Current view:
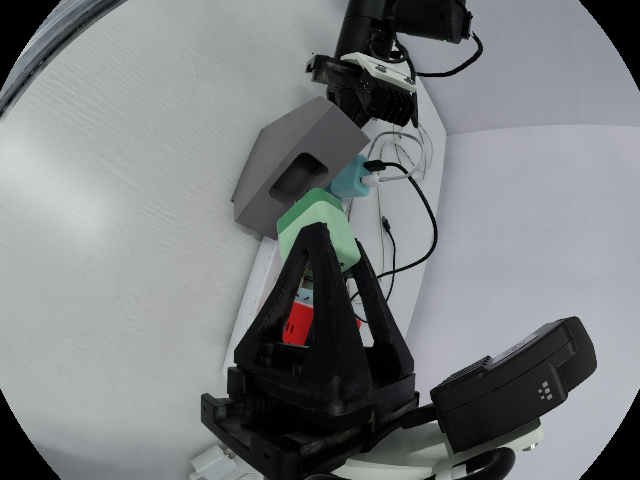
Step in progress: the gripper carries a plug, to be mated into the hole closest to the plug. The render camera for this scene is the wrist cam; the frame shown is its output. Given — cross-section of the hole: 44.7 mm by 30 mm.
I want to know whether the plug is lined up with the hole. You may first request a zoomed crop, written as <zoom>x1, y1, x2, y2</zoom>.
<zoom>250, 110, 380, 240</zoom>
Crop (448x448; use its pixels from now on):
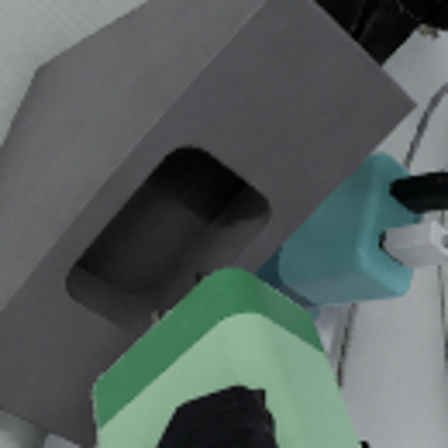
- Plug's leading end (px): [185, 297]
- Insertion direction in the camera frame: [-0.28, -0.66, 0.70]
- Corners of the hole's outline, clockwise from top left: [184, 134], [282, 209], [155, 347], [53, 289]
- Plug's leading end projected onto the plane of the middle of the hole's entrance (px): [164, 248]
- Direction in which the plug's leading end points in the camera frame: [-0.21, -0.78, 0.60]
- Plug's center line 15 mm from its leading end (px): [198, 349]
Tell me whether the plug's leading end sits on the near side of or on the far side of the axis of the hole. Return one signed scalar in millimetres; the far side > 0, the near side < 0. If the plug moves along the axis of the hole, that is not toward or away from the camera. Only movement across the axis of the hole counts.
-0.2
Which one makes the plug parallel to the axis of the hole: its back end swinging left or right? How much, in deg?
6° right
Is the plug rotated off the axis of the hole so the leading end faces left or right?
Right
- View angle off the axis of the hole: 31°
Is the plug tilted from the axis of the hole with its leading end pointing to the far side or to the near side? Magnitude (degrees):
7° to the near side
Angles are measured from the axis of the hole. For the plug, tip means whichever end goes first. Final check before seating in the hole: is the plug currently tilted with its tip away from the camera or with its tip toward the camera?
It is tilted with its tip 7° toward the camera.
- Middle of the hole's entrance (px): [168, 247]
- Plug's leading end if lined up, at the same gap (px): [189, 296]
